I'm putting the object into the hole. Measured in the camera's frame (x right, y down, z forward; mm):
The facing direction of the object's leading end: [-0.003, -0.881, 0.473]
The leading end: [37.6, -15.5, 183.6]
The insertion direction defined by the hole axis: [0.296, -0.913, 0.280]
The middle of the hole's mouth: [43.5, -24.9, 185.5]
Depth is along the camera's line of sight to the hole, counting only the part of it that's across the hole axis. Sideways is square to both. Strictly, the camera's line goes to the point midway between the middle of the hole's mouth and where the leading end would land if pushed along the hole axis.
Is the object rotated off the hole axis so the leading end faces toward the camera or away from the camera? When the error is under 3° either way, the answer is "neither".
Away

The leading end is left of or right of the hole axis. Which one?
Left

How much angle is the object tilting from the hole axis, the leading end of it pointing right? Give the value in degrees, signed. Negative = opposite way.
-18.1

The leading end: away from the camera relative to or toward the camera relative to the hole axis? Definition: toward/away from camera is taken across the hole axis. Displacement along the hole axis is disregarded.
Away
